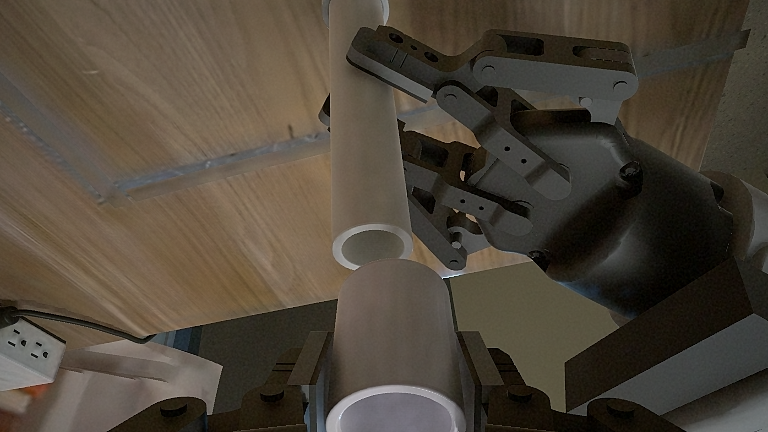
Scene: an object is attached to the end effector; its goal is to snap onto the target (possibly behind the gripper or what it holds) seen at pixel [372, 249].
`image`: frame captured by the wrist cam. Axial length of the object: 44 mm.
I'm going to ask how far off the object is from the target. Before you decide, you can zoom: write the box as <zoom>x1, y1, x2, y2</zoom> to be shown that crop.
<zoom>220, 122, 530, 432</zoom>
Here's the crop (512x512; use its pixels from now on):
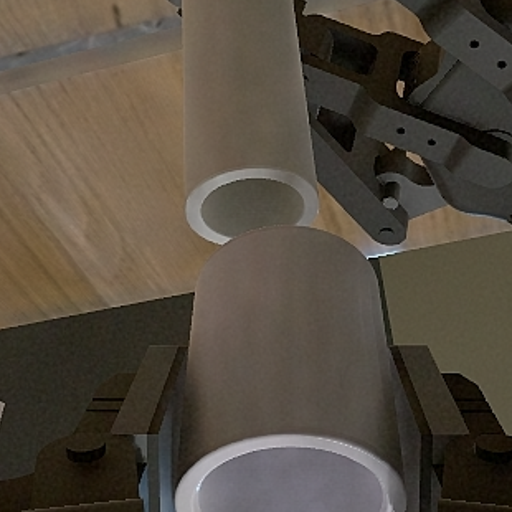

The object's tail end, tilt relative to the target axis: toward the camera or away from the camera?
toward

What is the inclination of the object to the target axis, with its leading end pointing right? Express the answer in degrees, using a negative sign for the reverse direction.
+3
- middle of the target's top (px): [252, 211]
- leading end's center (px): [286, 293]
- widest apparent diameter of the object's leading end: 183 px
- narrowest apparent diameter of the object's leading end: 131 px
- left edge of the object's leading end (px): [196, 297]
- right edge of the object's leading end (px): [378, 289]
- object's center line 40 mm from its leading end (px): [290, 484]
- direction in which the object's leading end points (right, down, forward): [0.00, -0.58, 0.81]

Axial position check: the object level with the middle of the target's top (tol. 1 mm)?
no
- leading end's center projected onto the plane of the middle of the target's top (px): [279, 209]
